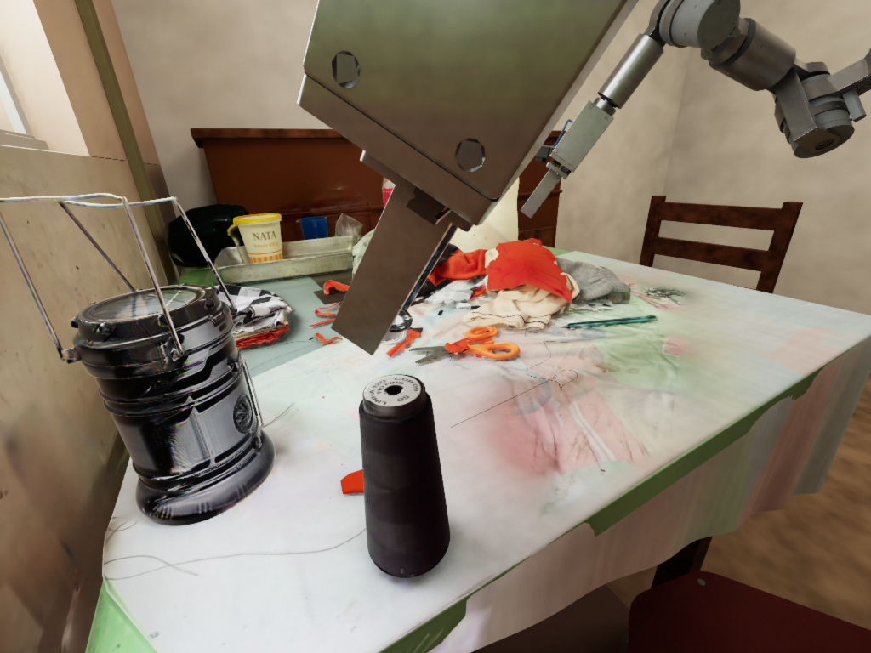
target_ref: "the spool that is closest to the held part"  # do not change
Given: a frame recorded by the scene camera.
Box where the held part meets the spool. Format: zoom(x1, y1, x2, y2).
zoom(320, 280, 480, 440)
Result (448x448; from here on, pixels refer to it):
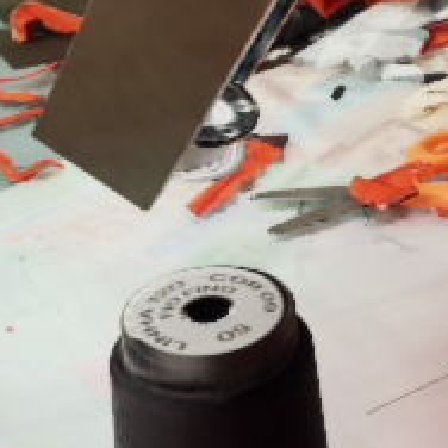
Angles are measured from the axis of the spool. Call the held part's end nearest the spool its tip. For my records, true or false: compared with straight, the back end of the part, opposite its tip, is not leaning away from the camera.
True
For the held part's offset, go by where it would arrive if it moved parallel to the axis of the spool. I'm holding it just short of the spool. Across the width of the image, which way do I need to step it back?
To the right.
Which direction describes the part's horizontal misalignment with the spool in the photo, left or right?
Left
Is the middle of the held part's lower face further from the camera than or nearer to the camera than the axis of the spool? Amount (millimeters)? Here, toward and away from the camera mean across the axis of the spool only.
8 mm further
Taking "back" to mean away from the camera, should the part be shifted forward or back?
forward
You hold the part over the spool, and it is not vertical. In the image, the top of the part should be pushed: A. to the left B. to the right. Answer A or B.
A
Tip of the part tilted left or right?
Left
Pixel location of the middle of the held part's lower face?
[186, 144]
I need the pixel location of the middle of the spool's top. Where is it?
[208, 310]
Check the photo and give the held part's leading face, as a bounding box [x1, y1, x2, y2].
[126, 108, 245, 184]
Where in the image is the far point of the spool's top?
[203, 265]
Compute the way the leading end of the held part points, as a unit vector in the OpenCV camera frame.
[-0.26, 0.78, 0.57]
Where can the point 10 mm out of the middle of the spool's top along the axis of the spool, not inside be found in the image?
[203, 262]
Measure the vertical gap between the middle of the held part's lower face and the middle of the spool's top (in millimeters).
30
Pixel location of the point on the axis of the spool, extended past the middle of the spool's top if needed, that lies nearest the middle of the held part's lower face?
[194, 162]
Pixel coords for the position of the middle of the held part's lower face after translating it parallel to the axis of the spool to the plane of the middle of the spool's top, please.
[200, 288]
